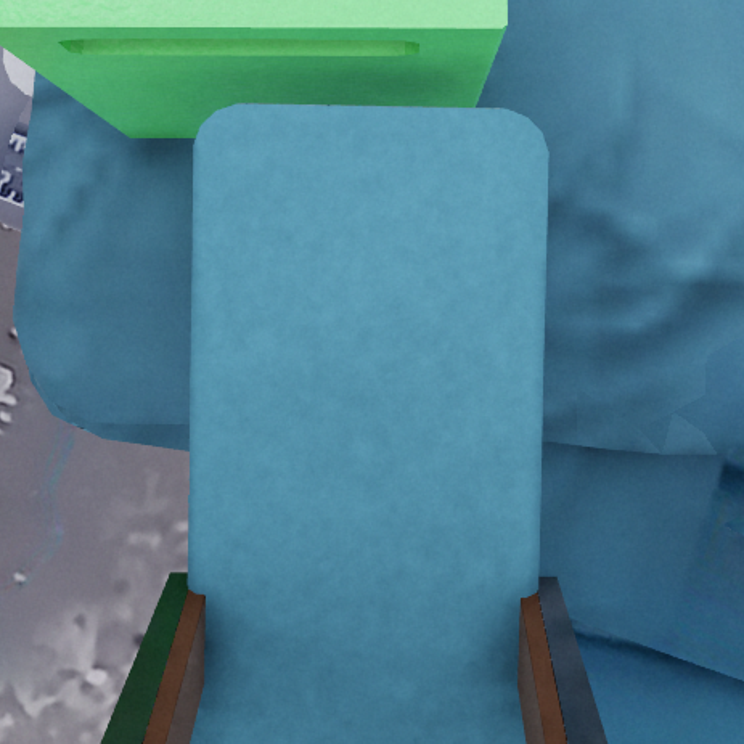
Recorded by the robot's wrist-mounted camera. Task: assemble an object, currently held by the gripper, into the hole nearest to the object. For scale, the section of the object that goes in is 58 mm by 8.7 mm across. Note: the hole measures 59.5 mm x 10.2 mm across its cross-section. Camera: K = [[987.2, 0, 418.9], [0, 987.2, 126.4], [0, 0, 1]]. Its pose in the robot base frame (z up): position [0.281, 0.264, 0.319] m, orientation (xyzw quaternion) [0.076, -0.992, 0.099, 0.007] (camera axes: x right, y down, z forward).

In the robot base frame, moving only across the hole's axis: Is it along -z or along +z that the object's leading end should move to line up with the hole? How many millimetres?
-z, 1.6 mm
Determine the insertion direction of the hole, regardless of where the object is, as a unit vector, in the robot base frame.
[0.16, -0.99, 0.00]
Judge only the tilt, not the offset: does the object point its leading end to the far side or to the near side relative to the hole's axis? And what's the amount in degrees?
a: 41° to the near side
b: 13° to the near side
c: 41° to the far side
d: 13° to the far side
b
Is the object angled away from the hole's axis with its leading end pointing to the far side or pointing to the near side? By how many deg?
Near side, 13°
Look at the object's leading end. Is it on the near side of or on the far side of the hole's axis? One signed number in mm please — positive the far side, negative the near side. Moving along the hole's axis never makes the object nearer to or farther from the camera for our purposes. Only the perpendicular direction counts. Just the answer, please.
-3.5
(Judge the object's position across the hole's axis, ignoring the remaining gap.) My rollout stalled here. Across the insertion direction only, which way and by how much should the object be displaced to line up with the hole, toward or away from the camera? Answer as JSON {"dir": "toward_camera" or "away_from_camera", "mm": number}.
{"dir": "away_from_camera", "mm": 3.5}
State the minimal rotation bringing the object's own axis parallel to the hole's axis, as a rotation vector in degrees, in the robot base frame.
[13, 2, 1]
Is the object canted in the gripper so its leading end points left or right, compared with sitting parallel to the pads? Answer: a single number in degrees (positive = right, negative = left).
0
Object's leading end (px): (373, 106)
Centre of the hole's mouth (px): (242, 47)
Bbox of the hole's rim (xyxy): [57, 38, 419, 55]
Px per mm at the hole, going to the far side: 1.7
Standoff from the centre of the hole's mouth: 10.4 mm
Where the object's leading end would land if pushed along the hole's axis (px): (373, 45)
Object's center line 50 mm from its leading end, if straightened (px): (371, 420)
